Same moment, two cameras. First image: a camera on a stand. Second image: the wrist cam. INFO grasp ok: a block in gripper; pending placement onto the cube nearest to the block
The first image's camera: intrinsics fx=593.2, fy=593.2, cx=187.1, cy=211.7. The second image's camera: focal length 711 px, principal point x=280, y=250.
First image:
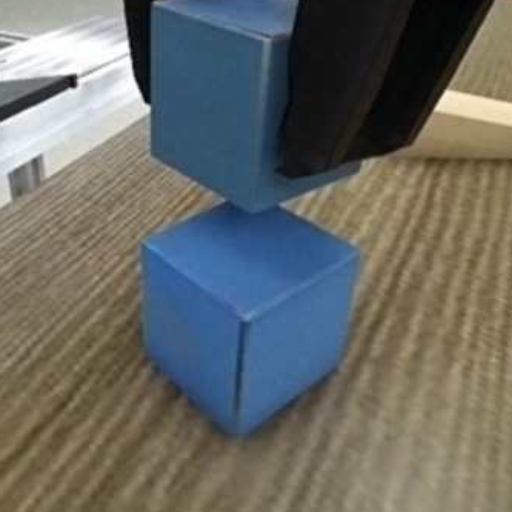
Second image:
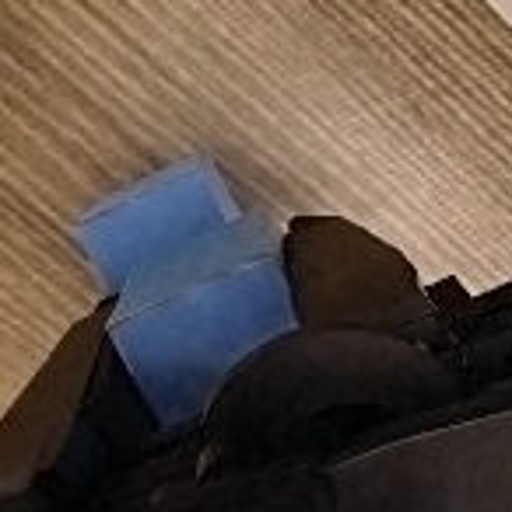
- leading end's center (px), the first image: x=253, y=164
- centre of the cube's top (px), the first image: x=248, y=243
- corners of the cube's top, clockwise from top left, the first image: x=133, y=237, x=250, y=187, x=366, y=249, x=245, y=321
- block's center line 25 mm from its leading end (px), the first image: x=266, y=34
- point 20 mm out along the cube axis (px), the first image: x=256, y=143
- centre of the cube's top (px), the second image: x=169, y=261
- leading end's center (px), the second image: x=231, y=298
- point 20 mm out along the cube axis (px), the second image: x=157, y=293
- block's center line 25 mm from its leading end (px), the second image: x=228, y=354
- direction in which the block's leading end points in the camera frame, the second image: [-0.04, -0.31, 0.95]
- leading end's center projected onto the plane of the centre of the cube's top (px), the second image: x=233, y=283
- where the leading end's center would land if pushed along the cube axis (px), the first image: x=250, y=205
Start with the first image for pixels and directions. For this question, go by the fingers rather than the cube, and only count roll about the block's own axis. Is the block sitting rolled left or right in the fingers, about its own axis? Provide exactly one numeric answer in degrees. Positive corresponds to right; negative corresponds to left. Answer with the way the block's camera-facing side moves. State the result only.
0
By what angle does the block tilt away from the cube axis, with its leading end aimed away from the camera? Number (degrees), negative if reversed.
-1
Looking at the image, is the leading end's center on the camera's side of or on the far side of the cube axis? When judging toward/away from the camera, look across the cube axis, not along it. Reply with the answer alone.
far side
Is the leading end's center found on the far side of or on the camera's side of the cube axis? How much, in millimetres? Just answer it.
far side, 14 mm
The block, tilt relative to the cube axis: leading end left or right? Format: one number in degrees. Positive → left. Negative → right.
1
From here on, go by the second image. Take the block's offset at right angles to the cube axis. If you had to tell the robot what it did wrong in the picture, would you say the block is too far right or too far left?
I'd say it's too far right.
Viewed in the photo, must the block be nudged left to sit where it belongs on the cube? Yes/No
Yes
